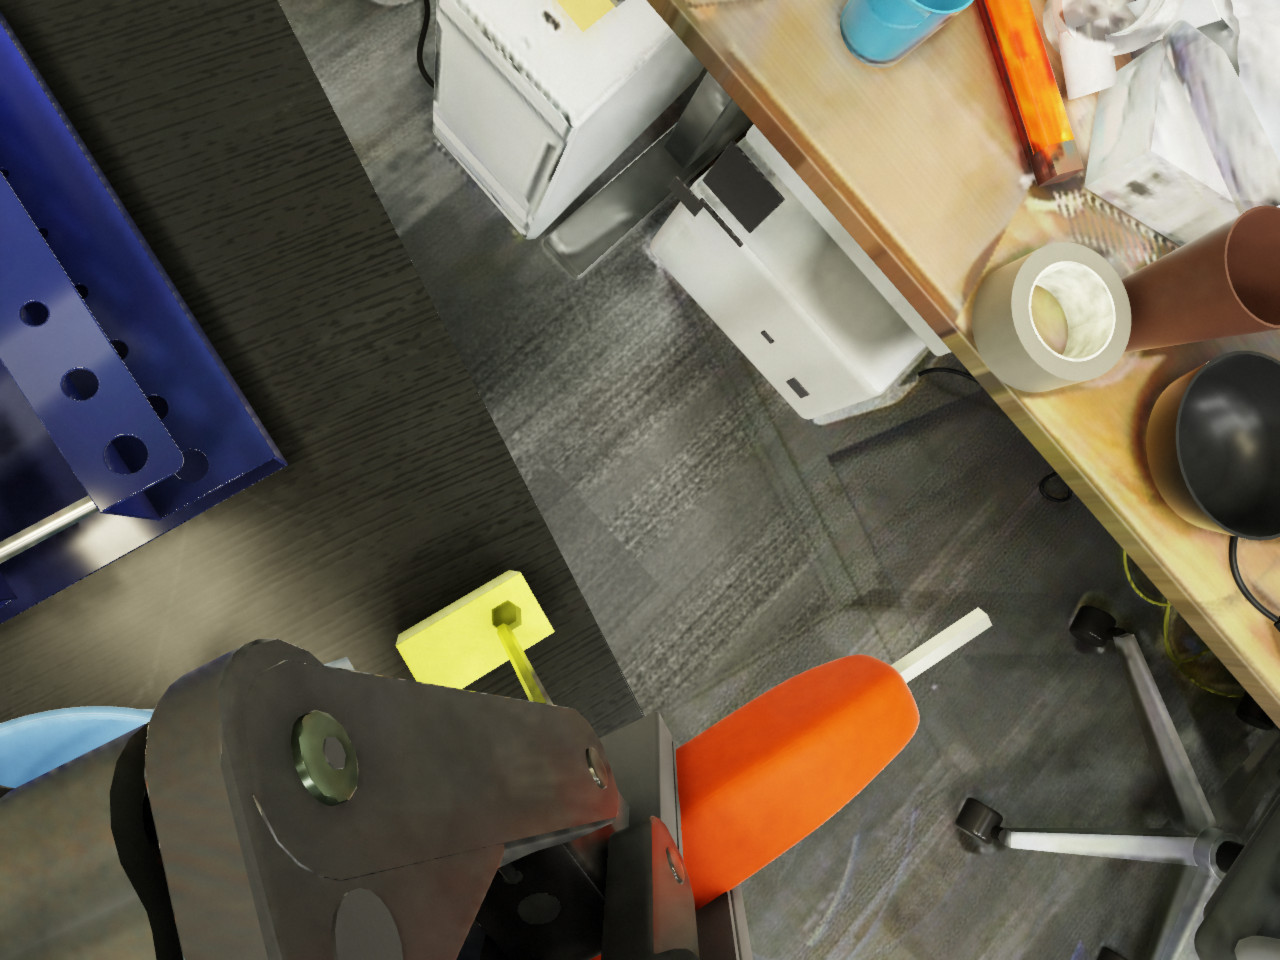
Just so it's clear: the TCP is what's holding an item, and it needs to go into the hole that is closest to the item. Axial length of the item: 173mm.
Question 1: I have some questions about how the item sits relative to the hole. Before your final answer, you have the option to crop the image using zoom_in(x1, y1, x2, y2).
zoom_in(440, 560, 560, 680)
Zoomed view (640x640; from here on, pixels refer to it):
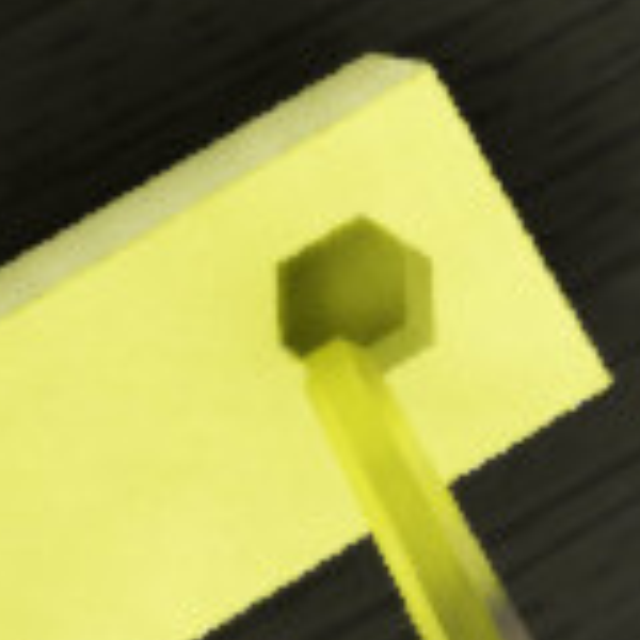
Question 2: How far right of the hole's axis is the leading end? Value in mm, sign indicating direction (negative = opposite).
-1.2
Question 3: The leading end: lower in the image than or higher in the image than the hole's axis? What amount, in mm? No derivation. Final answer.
4.0 mm lower
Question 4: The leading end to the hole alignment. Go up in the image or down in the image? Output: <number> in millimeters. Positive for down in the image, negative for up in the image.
-4.0
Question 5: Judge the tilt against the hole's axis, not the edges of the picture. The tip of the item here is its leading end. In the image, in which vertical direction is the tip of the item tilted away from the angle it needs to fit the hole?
Up
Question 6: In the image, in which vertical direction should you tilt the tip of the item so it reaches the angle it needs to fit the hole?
Down
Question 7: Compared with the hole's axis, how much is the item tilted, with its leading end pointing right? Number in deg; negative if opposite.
-4
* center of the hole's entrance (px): [355, 304]
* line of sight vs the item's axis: 14 deg
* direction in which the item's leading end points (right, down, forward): [-0.31, -0.03, 0.95]
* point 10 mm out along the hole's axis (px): [371, 315]
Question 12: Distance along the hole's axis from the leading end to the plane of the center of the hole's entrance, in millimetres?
Unclear from nearly end-on: probably 0 to 22 mm. A look from the side would help.
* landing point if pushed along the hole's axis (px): [334, 370]
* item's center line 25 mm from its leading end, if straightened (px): [377, 408]
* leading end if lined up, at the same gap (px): [357, 305]
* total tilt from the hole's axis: 7 deg
